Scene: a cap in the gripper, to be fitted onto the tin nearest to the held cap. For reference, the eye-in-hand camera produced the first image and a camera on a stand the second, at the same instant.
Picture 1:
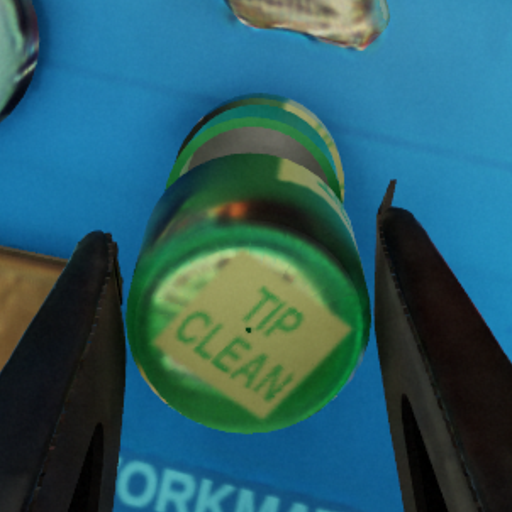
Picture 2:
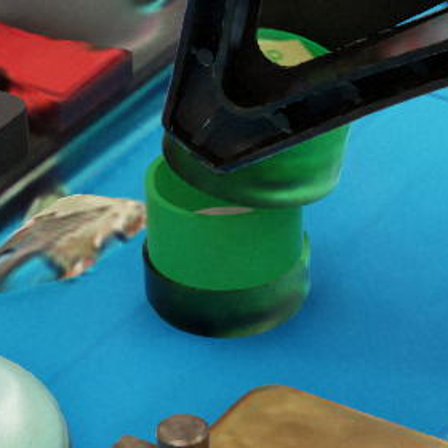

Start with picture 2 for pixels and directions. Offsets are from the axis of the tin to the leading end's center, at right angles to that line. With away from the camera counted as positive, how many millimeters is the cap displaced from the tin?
-2.2 mm

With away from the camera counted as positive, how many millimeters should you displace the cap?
2.2 mm

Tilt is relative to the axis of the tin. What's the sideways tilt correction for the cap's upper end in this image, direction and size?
Left, 12°

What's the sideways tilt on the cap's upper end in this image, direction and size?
Right, 12°

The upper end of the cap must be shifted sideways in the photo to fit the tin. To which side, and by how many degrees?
Left, 12°

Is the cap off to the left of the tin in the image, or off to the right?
It's off to the right.

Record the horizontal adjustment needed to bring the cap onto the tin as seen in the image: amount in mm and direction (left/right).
4.7 mm left

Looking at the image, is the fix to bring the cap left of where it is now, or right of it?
The fix is to bring it left.
